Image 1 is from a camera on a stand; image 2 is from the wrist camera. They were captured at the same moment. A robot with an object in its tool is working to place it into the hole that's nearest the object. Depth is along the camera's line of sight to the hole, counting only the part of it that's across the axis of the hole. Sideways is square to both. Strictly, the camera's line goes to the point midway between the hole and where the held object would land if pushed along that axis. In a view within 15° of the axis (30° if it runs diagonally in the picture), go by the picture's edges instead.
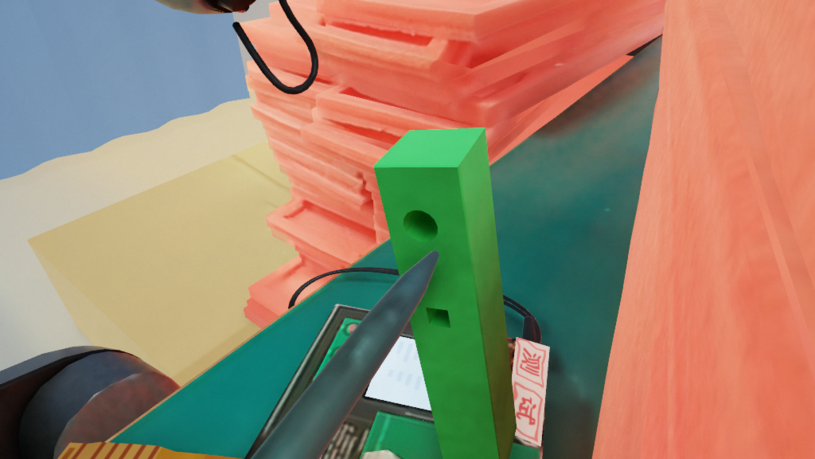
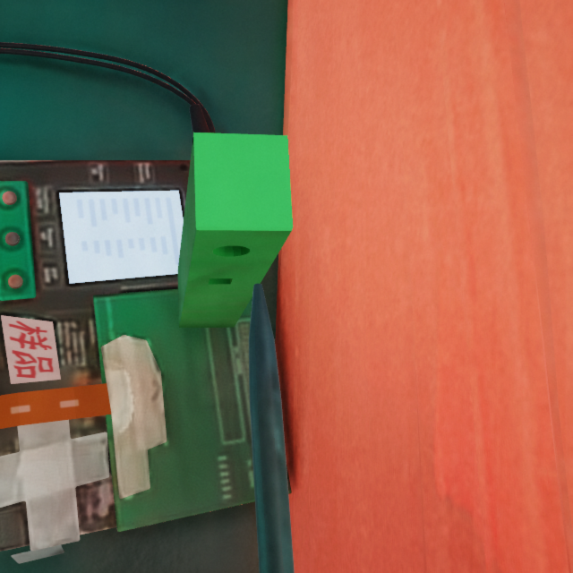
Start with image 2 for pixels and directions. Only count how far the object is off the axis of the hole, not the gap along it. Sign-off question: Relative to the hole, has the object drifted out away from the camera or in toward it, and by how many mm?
Out away from the camera, 2.8 mm

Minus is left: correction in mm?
-5.5 mm

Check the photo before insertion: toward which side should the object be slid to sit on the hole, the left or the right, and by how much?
The left, 5.5 mm

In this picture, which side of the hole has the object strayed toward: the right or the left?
It has strayed toward the right.

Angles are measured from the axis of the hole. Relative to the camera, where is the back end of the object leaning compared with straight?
Toward the camera
